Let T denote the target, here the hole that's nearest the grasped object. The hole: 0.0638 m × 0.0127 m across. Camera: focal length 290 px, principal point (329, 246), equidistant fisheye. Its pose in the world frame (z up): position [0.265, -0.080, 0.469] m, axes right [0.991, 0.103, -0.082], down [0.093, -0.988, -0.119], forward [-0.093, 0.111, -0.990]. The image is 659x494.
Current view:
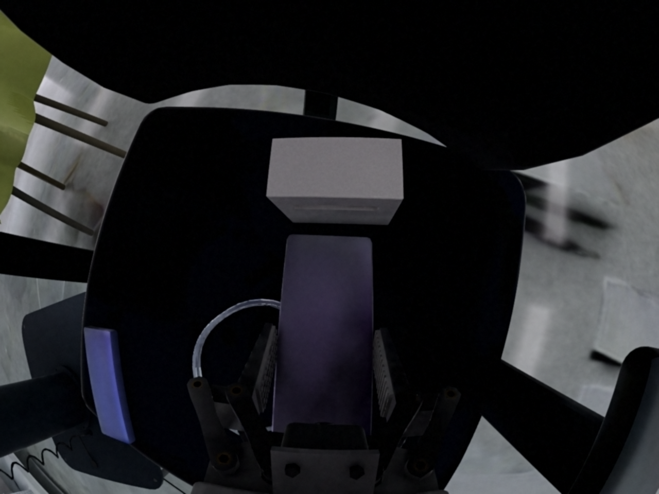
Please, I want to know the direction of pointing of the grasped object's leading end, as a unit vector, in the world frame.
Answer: [-0.09, 0.94, -0.32]
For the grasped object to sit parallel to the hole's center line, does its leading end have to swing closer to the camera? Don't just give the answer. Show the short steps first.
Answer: If it were straight, the grasped object would be seen about 81° from end-on
It's seen about 63° from end-on
Its back end leans 81 - 63 = 18° closer to the camera, so its leading end points farther from the camera
=> Yes
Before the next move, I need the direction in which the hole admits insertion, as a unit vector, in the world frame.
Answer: [-0.06, 1.00, 0.00]
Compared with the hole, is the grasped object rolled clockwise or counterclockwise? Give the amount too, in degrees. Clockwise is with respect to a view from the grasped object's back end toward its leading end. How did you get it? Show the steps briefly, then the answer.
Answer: Across its leading end, its midline runs from (289, 235) to (370, 239)
Matched to the hole, that would run from (289, 237) to (370, 237)
So it's rolled about 5° clockwise
=> 5 degrees clockwise
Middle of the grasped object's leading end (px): (329, 237)
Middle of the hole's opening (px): (334, 207)
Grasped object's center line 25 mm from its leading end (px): (328, 268)
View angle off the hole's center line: 76 degrees
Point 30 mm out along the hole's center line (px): (333, 248)
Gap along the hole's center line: 20.2 mm
